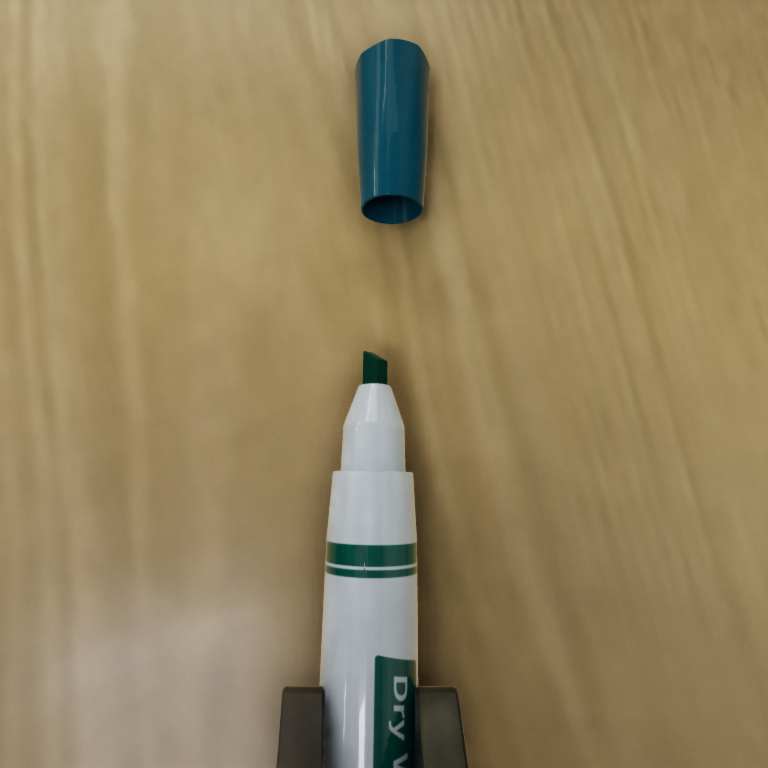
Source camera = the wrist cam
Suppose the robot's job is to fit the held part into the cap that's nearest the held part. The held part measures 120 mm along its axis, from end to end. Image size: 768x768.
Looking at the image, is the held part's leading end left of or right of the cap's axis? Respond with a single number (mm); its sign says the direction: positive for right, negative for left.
-4.0
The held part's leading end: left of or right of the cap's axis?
left
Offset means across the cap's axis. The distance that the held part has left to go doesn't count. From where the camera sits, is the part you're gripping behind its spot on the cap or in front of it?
In front
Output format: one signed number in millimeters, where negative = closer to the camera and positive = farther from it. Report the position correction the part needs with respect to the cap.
3.5
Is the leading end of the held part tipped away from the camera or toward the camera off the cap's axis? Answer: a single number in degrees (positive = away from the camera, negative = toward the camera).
1
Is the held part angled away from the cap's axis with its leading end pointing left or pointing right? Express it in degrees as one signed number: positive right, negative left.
1
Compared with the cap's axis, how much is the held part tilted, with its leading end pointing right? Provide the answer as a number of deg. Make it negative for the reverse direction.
1
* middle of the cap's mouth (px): (391, 210)
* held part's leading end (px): (372, 350)
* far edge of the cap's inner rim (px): (391, 223)
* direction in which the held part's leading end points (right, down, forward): [0.02, -0.98, 0.19]
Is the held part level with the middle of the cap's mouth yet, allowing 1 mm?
no
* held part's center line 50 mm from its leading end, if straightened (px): (370, 608)
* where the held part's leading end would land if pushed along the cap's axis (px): (373, 201)
